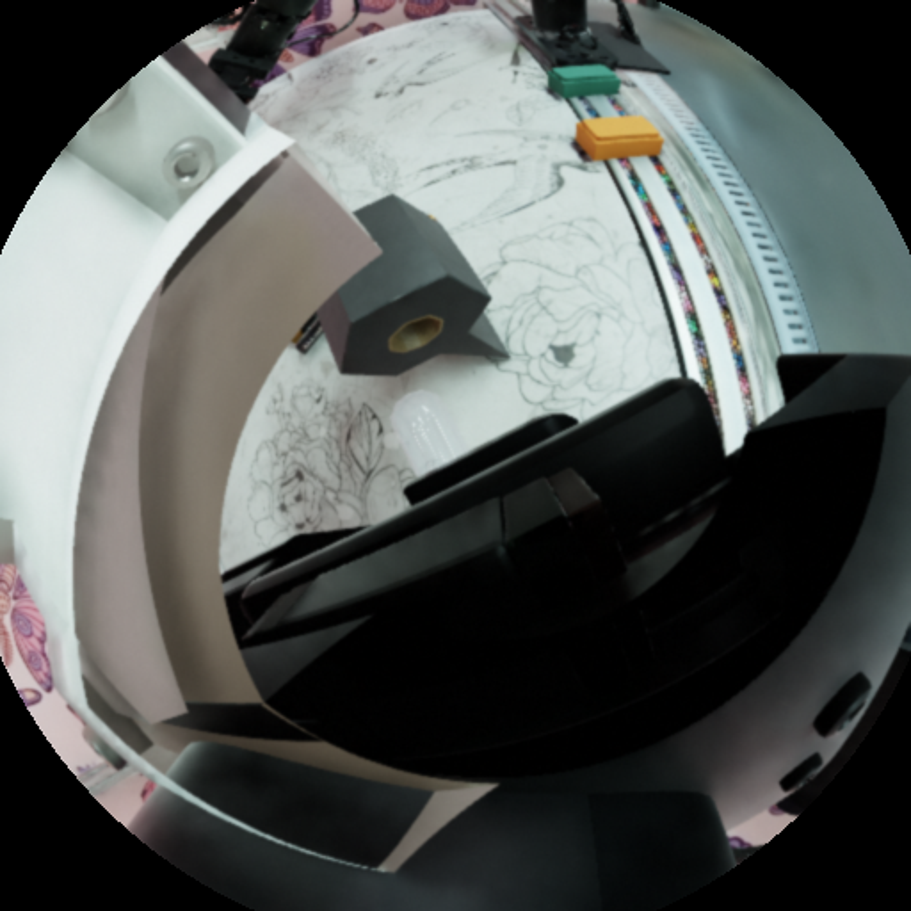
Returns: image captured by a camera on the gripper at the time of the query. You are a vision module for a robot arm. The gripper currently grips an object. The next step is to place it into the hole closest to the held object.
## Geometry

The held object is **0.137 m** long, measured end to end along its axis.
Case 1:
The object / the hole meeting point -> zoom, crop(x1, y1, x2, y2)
crop(240, 270, 490, 520)
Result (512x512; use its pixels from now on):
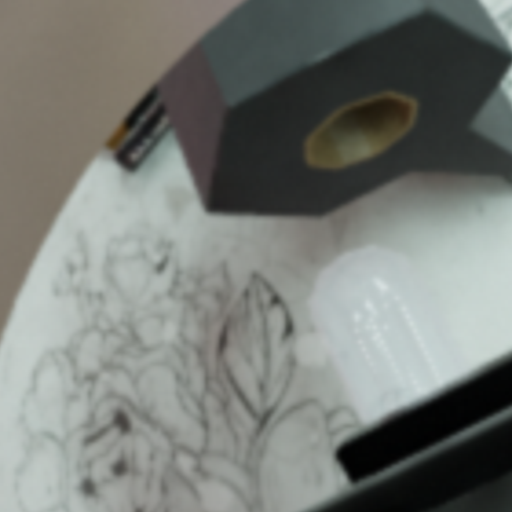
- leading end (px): (345, 257)
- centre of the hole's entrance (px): (361, 132)
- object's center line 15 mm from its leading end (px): (388, 342)
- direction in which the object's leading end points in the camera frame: [-0.45, -0.89, -0.01]
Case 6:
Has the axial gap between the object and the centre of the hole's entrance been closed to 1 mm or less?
no
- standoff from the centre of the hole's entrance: 21.5 mm
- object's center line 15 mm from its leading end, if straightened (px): (386, 342)
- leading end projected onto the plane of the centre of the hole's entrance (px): (293, 147)
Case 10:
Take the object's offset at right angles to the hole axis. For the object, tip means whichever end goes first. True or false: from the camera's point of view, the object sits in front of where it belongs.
True
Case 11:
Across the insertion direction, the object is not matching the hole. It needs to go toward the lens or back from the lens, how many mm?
Back from the lens, 6.4 mm.
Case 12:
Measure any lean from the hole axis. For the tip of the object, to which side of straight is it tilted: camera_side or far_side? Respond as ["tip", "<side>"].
["tip", "camera_side"]
